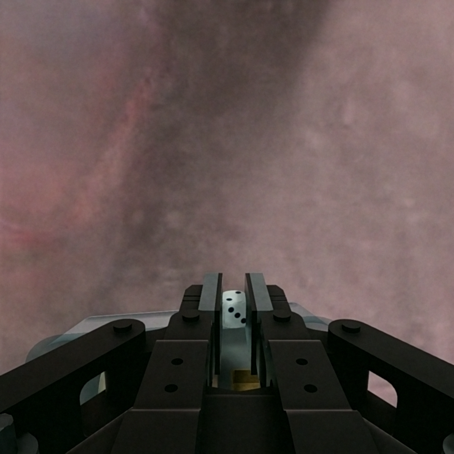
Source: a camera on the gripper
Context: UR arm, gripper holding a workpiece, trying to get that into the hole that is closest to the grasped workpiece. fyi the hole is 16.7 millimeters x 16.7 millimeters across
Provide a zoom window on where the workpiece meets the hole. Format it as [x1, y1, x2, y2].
[180, 290, 340, 450]
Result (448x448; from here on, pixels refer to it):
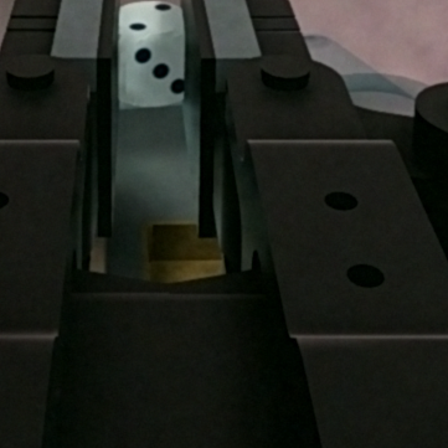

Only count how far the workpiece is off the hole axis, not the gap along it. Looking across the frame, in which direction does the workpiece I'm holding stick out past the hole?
To the left.

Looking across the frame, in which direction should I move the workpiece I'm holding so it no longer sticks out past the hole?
To the right.

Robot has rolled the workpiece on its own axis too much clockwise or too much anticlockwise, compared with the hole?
anticlockwise

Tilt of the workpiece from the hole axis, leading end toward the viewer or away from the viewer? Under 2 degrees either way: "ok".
ok

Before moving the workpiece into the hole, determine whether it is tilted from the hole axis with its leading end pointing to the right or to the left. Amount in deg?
right, 1 degree

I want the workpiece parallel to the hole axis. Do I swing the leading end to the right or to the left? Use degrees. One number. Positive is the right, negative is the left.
-1

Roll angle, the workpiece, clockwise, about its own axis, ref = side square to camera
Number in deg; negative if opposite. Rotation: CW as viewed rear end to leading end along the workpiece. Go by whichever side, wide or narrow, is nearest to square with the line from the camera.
-15

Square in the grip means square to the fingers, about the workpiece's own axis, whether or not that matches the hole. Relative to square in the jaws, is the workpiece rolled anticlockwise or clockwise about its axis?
anticlockwise
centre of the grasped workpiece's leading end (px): (150, 88)
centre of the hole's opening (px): (205, 258)
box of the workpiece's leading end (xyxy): [103, 66, 199, 112]
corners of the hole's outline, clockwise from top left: (146, 224), (254, 223), (270, 296), (151, 298)
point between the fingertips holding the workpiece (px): (151, 37)
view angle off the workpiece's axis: 61 degrees
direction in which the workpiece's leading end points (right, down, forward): [0.00, 0.96, 0.27]
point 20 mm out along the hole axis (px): (209, 138)
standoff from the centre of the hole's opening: 28 mm
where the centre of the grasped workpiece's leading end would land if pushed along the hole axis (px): (148, 257)
